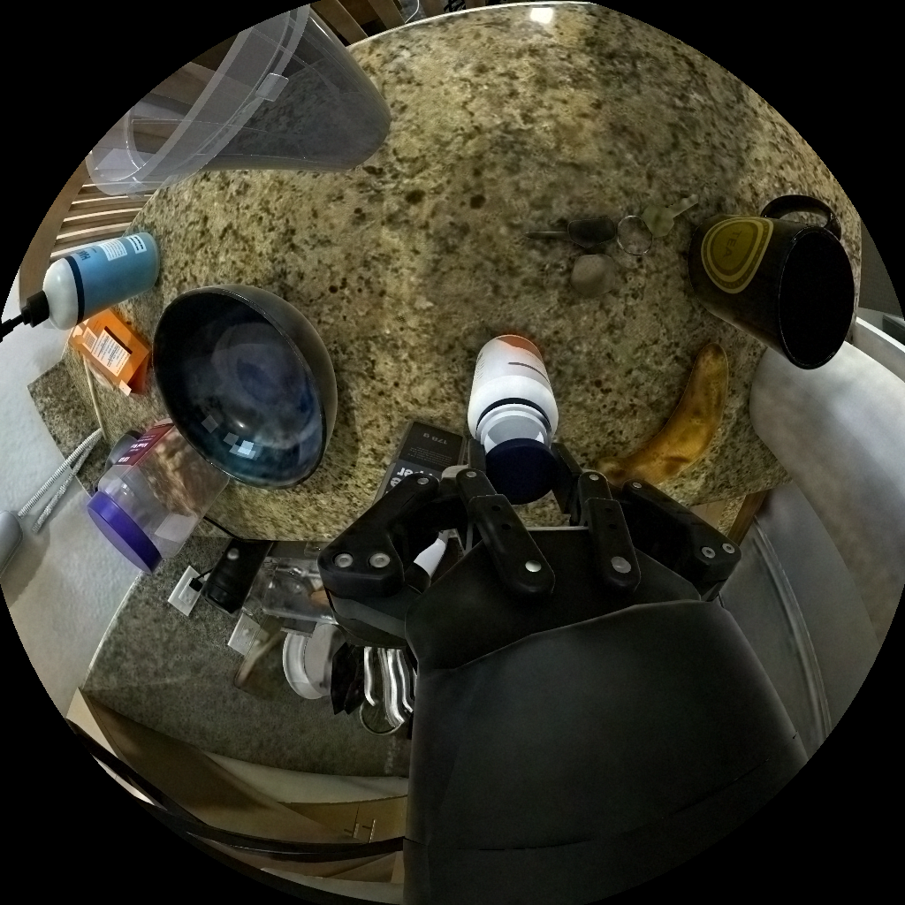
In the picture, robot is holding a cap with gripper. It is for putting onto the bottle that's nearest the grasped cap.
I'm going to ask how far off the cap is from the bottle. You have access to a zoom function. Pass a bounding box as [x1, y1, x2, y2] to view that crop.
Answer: [420, 330, 600, 510]
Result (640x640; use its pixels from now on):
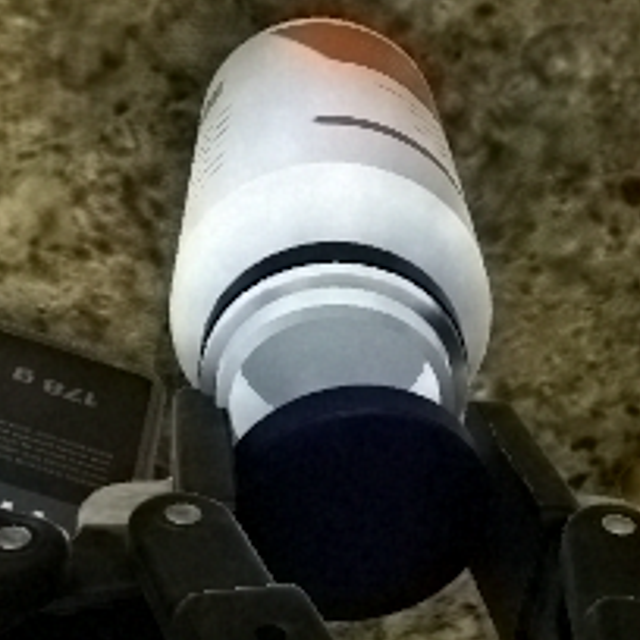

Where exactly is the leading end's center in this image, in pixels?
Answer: [351, 496]

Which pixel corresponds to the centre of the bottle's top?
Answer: [335, 407]

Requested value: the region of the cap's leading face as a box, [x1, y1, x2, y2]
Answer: [215, 383, 483, 594]

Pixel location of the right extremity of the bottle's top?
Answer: [455, 402]

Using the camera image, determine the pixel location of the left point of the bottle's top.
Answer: [214, 413]

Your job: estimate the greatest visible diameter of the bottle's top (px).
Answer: 240 px

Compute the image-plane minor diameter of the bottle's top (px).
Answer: 194 px

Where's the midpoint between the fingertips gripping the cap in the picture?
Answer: [339, 452]

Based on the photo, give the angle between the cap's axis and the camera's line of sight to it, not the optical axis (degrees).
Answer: 40°

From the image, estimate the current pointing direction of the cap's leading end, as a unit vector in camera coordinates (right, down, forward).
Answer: [0.03, -0.59, 0.80]

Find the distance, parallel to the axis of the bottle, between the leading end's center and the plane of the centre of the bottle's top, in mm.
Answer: 4 mm

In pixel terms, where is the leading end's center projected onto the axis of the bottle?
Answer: [335, 423]

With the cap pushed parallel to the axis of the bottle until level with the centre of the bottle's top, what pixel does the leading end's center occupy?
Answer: [350, 480]

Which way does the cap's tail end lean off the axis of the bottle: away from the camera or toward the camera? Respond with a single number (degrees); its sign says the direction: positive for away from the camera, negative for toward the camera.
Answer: -1

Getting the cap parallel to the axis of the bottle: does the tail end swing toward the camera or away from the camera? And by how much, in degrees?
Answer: Away, 1°

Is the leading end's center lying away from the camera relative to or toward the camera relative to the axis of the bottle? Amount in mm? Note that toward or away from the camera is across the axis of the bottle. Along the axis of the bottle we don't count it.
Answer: Away, 13 mm

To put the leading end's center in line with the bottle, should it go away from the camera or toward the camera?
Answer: Toward

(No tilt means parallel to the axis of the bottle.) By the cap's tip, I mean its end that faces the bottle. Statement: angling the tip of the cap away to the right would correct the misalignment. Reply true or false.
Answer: true

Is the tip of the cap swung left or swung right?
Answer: It's swung left.

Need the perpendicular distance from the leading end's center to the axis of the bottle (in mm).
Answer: 13 mm
